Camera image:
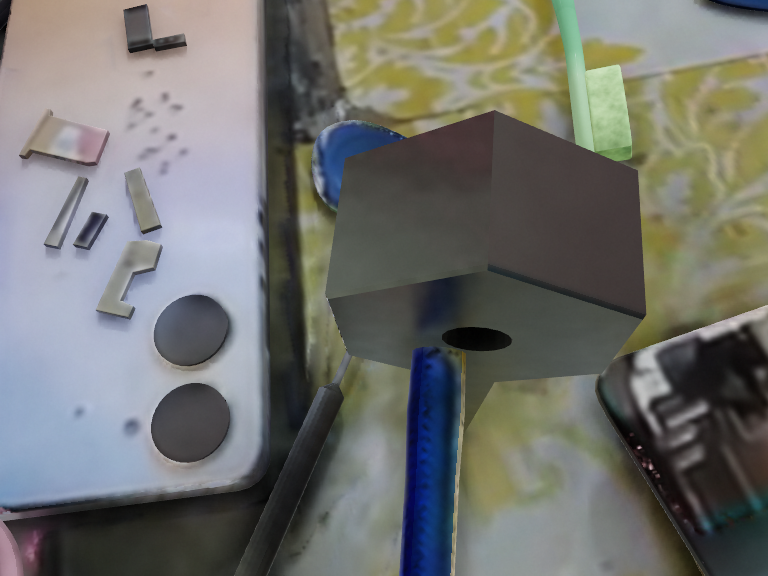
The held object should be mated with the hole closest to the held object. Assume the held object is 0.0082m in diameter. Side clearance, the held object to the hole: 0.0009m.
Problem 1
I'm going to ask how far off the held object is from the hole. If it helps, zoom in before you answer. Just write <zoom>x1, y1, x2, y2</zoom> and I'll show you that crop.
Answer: <zoom>290, 300, 560, 570</zoom>
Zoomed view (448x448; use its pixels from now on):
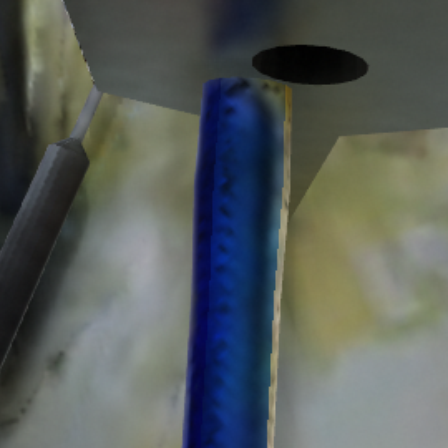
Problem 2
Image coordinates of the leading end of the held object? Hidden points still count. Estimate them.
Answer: [247, 88]
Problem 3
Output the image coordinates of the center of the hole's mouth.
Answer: [309, 65]
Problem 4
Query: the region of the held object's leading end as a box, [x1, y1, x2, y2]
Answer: [202, 77, 292, 99]
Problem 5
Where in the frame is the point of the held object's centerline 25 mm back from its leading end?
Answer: [230, 385]
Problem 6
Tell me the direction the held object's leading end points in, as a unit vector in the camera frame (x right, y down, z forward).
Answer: [0.08, -0.94, 0.33]
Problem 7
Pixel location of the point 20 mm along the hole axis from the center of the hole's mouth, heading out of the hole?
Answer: [298, 303]
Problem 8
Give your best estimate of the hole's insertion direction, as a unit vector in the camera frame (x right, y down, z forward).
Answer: [0.10, -0.91, 0.40]
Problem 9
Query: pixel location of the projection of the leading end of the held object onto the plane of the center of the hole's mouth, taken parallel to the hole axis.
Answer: [248, 74]
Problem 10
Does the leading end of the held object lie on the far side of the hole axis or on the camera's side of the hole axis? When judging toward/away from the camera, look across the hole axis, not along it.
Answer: far side
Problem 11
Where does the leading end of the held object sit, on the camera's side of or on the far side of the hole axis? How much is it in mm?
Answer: far side, 3.4 mm
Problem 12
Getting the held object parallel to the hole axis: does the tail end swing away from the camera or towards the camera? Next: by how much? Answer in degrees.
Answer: towards, 5°
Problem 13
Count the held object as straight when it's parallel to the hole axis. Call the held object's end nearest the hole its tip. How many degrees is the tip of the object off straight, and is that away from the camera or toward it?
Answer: 5°, toward the camera
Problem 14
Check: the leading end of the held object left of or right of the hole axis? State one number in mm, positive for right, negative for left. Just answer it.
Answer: -5.3
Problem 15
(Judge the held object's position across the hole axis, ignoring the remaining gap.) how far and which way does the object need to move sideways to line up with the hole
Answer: 5.3 mm right
